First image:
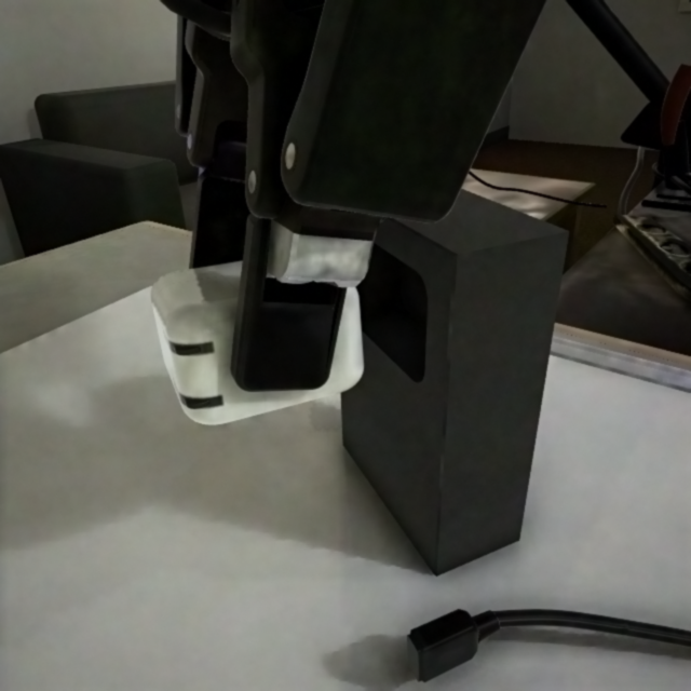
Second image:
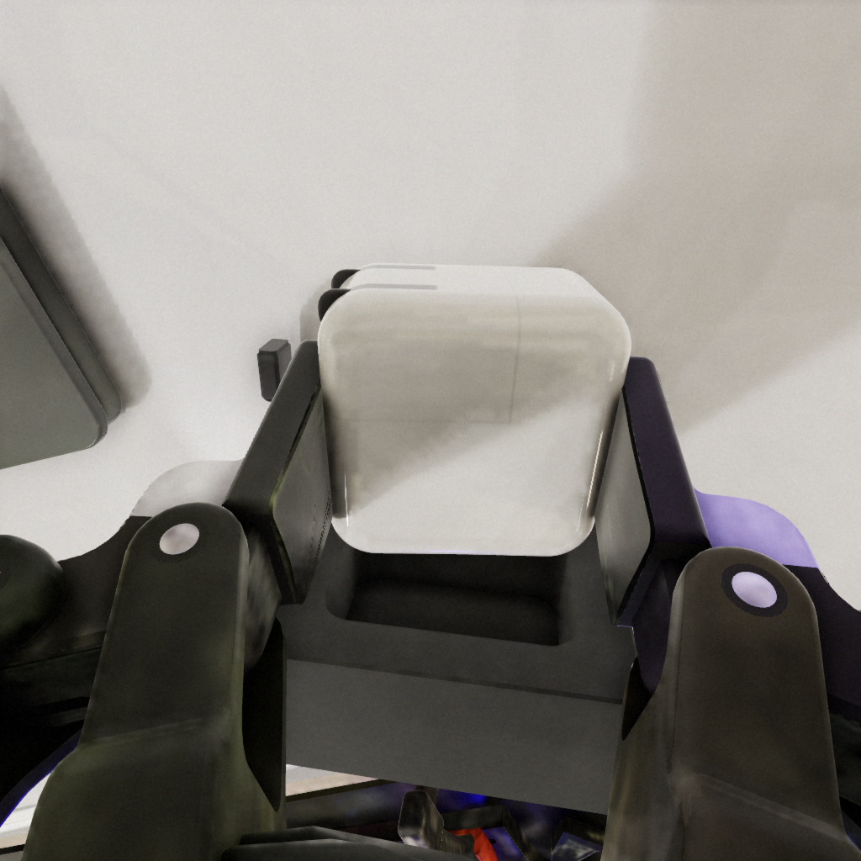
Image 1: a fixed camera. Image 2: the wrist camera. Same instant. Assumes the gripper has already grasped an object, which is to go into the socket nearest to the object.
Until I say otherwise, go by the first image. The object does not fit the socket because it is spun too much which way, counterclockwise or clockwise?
counterclockwise
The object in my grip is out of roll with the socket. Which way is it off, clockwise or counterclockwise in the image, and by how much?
Counterclockwise, by 8°.
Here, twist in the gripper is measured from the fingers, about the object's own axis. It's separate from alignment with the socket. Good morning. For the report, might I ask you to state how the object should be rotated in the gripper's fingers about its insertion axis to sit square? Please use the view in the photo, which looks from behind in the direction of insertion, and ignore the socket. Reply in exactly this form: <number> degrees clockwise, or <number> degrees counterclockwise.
6 degrees clockwise
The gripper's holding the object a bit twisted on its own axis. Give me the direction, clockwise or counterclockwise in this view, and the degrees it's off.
Counterclockwise, 6°
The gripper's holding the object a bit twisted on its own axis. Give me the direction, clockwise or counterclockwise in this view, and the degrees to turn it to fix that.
Clockwise, 6°
